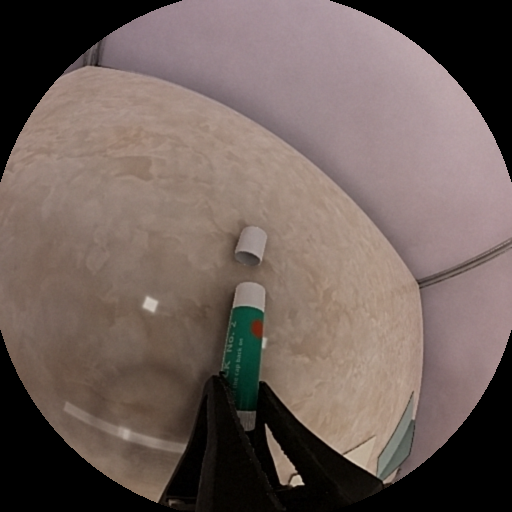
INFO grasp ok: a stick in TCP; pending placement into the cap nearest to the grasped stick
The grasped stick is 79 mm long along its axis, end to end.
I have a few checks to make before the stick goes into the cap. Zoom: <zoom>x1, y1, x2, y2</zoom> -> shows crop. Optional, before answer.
<zoom>130, 180, 330, 380</zoom>
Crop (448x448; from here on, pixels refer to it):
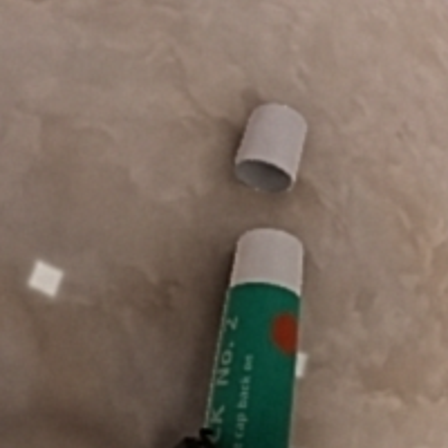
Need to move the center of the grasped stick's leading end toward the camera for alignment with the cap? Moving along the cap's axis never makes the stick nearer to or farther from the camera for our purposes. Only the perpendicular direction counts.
No
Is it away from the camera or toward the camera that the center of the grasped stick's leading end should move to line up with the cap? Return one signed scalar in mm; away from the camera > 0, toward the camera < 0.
3.6
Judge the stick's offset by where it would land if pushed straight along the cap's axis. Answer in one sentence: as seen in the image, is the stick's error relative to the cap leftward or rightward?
Its error is rightward.
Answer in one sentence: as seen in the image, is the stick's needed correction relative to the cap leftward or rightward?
Its needed correction is leftward.
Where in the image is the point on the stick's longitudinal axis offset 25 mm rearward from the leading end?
(260, 331)
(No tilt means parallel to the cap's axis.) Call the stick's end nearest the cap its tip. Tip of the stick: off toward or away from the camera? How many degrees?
Away, 13°
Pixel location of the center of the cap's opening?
(262, 177)
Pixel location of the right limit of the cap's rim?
(291, 185)
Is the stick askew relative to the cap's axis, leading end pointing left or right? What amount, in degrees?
Left, 6 degrees
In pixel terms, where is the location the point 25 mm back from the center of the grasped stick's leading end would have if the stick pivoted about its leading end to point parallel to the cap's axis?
(247, 334)
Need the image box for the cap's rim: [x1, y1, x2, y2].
[234, 160, 292, 192]
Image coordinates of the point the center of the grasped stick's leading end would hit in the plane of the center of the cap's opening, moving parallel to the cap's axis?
(288, 177)
